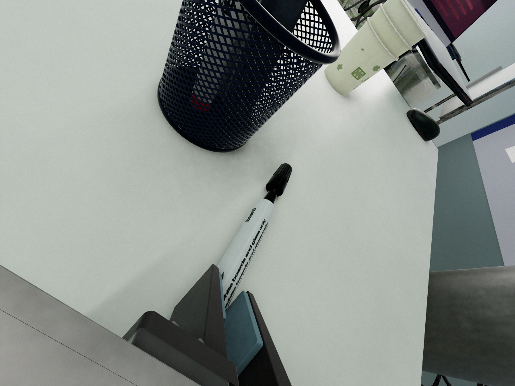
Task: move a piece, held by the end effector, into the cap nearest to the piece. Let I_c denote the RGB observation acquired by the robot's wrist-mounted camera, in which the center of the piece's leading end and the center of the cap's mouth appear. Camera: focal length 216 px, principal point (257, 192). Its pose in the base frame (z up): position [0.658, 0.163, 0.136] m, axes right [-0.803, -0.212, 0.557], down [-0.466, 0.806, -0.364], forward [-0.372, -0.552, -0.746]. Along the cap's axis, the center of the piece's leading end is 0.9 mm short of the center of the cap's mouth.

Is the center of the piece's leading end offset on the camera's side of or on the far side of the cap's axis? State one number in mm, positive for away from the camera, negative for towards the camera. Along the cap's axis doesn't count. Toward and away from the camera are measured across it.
-1.6

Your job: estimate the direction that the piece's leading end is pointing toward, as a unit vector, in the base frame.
[-0.26, -0.97, -0.03]

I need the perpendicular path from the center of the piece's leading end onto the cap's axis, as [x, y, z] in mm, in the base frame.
[-0.2, 0.1, -1.7]

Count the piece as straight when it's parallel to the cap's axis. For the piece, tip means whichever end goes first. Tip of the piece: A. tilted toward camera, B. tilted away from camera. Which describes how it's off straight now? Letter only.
B

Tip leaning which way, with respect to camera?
Away from the camera.

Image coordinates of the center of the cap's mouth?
(274, 189)

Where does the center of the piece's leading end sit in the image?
(274, 189)

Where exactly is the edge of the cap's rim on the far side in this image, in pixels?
(271, 194)

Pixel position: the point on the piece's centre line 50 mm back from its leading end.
(249, 235)

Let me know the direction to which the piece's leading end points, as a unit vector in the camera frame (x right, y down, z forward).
[0.40, -0.65, 0.65]

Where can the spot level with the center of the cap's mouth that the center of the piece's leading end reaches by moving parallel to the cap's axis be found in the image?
(275, 189)

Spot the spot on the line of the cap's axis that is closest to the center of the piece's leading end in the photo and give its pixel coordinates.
(273, 190)

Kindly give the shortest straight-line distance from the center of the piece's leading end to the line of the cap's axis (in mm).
1.7 mm

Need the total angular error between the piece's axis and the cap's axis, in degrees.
2 deg
